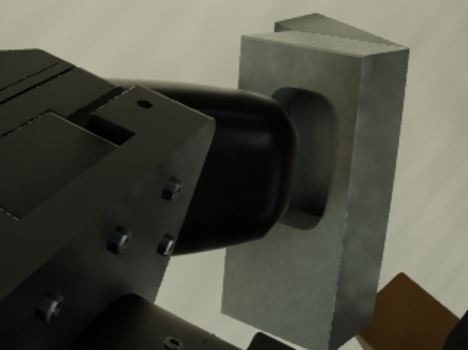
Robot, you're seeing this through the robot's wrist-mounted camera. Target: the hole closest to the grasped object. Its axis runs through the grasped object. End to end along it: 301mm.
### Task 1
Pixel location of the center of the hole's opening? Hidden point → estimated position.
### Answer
[295, 159]
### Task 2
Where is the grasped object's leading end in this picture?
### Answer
[282, 166]
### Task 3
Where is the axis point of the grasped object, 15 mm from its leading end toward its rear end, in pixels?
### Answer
[236, 168]
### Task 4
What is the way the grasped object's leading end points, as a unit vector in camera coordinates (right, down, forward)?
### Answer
[0.88, 0.00, 0.47]
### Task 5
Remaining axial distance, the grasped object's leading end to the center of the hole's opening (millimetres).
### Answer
11 mm
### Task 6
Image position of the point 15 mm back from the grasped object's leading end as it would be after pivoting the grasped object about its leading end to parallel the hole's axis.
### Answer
[250, 177]
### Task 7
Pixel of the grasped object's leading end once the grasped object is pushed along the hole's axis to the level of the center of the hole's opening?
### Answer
[302, 159]
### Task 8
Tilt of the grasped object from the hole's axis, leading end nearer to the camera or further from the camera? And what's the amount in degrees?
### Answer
17.0° nearer
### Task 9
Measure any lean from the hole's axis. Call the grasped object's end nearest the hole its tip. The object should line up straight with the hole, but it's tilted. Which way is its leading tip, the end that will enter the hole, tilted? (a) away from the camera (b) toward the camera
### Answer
b
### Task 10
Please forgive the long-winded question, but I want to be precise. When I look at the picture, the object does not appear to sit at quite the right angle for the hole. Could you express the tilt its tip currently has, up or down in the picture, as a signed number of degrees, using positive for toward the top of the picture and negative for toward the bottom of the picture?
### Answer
-13.2°
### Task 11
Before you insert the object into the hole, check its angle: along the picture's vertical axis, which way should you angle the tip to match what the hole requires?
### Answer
Up
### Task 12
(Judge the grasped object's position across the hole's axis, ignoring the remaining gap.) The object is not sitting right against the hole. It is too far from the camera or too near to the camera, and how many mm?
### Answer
Too near to the camera, by 2 mm.
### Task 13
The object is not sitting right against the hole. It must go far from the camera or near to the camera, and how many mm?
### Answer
Far from the camera, by 2 mm.
